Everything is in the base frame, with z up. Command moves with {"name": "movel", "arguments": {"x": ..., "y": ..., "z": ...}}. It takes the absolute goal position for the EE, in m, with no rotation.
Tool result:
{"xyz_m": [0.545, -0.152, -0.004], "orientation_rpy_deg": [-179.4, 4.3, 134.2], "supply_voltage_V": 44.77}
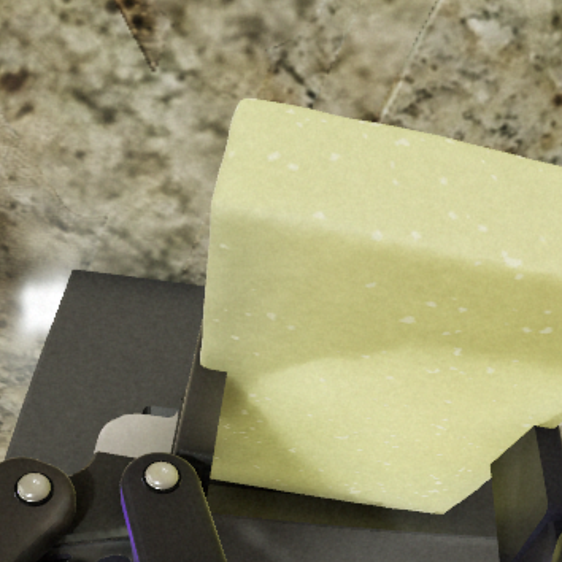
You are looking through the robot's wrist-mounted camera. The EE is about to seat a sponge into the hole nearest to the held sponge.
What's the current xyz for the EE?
[0.545, -0.152, -0.004]
